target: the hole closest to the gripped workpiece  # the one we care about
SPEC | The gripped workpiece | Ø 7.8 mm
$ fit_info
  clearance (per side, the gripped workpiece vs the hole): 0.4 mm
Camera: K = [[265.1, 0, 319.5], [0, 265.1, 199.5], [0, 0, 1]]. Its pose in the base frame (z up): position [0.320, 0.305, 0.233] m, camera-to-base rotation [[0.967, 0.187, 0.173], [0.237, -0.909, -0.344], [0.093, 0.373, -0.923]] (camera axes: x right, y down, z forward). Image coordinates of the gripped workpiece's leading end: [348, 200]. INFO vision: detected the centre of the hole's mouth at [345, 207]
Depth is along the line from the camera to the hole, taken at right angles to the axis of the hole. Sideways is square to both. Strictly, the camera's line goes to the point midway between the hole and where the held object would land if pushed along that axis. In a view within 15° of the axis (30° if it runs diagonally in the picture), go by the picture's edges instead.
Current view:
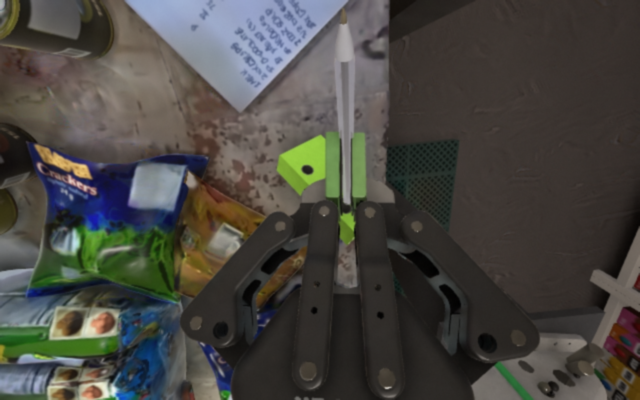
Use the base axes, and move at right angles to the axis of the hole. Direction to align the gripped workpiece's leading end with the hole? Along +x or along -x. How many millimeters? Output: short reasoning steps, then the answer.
Move right ≈ 1.0 mm, along [0.90, -0.25, 0.36]
Move farther from the camera ≈ -6.4 mm, along [0.44, 0.51, -0.74]
x: 1.0 × 0.9 + -6.4 × 0.44 = -1.9 mm
Answer: -x, 1.9 mm
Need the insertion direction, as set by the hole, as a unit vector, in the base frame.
[0.00, -0.82, -0.57]
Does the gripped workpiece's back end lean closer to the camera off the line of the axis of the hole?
Yes
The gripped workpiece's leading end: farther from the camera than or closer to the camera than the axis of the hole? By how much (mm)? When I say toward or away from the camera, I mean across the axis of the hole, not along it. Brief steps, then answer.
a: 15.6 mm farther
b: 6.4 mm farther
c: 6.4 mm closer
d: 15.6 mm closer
Leading end at [348, 200], hole at [345, 207]
Gap along the axis ≈ 1.3 mm
Pushed straight in, it lands at [347, 201]
Its miss has a component of 6.6 px farther from the camera
Scale that way ≈ 1.03 px/mm
Offset = 6.6 / 1.03 = 6.4 mm
Answer: b
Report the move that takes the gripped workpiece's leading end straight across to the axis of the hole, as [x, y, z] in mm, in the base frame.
[-1.9, -3.5, 5.1]
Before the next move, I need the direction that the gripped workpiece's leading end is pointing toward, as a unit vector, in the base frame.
[0.33, -0.65, -0.68]
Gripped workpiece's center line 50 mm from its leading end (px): [347, 167]
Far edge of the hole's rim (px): [347, 204]
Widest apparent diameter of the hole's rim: 12 px
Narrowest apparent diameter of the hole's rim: 9 px
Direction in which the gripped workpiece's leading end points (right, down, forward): [0.11, 0.40, 0.91]
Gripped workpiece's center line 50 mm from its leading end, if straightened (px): [375, 157]
